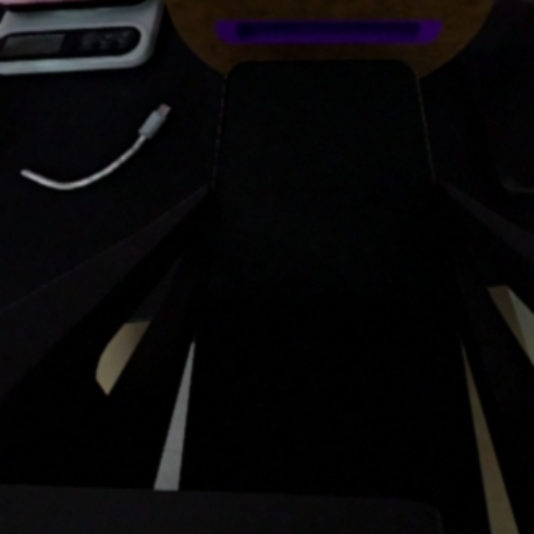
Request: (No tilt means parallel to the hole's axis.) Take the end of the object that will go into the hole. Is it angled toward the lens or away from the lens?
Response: Toward the lens
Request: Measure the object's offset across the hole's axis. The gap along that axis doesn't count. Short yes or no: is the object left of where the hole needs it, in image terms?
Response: Yes
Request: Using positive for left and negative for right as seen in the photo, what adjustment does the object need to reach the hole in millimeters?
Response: -3.0 mm
